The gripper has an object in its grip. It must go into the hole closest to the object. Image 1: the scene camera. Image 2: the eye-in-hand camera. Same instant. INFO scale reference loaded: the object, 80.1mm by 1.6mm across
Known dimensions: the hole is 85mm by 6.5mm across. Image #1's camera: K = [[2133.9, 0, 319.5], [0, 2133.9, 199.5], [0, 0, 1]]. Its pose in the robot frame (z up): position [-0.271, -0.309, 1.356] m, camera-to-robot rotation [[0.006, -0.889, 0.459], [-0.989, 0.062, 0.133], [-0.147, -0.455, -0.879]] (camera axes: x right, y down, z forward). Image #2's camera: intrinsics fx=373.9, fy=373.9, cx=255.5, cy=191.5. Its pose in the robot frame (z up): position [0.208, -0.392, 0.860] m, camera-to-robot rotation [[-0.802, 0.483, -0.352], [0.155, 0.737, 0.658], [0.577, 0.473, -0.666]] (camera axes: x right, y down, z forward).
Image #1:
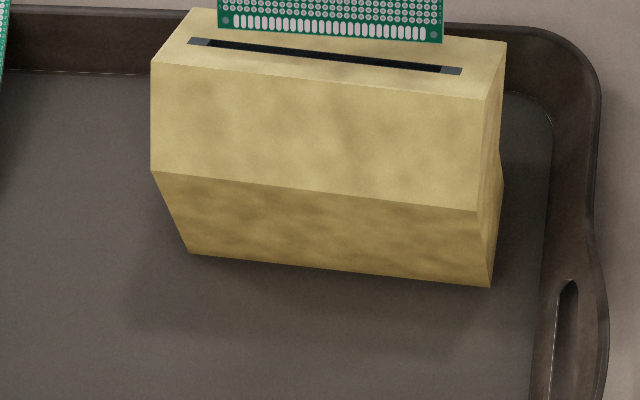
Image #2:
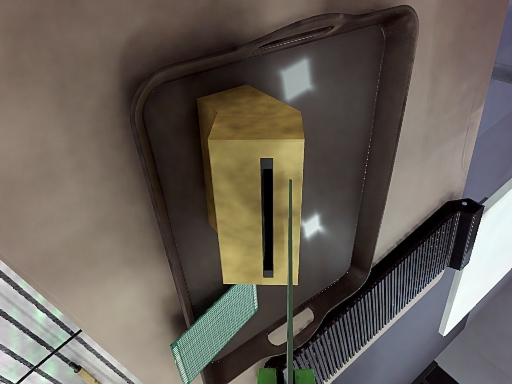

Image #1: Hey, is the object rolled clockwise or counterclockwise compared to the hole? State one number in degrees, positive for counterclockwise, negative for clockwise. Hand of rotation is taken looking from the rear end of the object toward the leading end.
0.4
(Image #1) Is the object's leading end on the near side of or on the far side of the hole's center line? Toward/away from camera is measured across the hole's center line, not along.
near side
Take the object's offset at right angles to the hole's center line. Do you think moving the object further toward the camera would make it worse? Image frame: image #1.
Yes
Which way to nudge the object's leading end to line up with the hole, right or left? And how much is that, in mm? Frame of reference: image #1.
1.7 mm left
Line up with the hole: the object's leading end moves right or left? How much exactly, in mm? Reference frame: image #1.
1.7 mm left
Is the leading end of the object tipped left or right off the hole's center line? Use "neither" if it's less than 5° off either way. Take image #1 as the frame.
neither
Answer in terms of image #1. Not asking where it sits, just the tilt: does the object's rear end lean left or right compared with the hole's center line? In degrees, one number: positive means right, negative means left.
-2.2
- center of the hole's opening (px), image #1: [323, 55]
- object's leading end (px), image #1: [329, 35]
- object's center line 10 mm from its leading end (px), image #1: [329, 8]
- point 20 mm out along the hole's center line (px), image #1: [325, 3]
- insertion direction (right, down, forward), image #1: [-0.04, 0.90, 0.44]
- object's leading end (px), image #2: [289, 232]
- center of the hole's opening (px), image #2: [267, 224]
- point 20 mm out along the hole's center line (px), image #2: [266, 244]
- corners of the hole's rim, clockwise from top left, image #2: [261, 168], [272, 168], [272, 270], [263, 270]
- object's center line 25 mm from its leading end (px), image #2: [289, 262]
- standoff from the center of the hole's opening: 13.5 mm
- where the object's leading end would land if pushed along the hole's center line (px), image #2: [289, 219]
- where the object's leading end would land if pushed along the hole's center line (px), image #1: [327, 71]
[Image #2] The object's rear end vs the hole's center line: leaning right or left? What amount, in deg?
1.5° left
